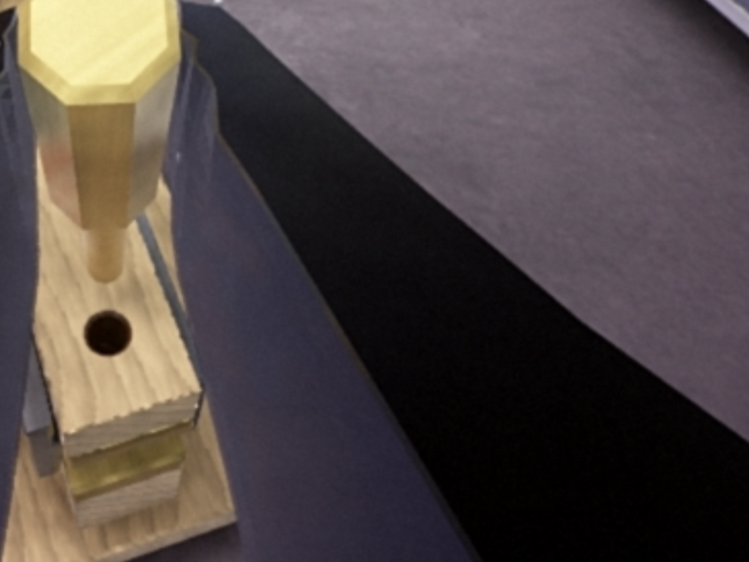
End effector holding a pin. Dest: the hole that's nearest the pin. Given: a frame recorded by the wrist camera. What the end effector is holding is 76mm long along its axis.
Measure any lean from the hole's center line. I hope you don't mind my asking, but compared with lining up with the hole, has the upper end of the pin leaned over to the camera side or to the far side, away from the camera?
Camera side
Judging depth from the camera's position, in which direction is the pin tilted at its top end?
Toward the camera's position
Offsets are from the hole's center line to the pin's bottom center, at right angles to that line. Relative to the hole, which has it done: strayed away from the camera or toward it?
away
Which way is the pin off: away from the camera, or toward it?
away
